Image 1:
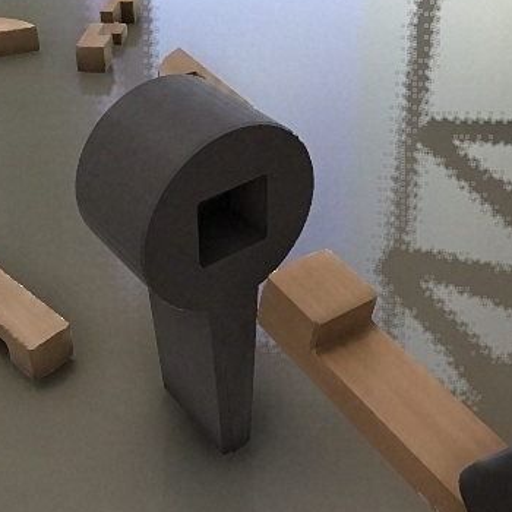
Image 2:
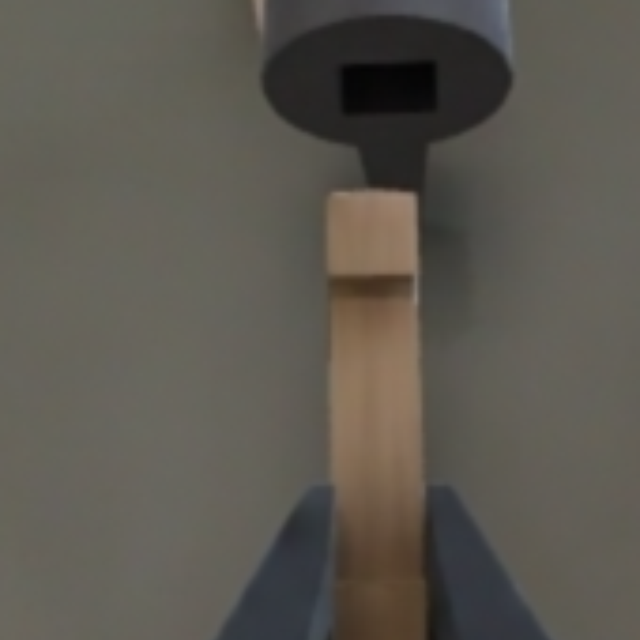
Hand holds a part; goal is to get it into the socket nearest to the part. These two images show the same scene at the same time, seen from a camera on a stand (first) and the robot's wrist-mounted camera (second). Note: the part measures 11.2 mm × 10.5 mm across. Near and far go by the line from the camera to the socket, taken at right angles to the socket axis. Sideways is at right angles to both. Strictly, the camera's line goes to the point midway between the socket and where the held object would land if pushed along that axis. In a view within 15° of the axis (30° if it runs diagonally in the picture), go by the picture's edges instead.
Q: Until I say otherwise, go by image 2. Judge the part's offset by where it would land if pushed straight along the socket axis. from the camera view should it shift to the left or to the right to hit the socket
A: to the right

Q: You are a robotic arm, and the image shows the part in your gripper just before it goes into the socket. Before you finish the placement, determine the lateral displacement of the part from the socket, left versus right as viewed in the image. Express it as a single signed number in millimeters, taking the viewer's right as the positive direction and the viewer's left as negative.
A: -2.5 mm

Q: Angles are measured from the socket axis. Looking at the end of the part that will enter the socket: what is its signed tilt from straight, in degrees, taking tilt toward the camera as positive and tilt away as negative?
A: 8°

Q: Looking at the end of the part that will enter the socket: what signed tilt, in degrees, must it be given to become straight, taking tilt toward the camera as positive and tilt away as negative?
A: -8°

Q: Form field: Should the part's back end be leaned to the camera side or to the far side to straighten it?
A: The back end should be leaned 8° to the camera side.
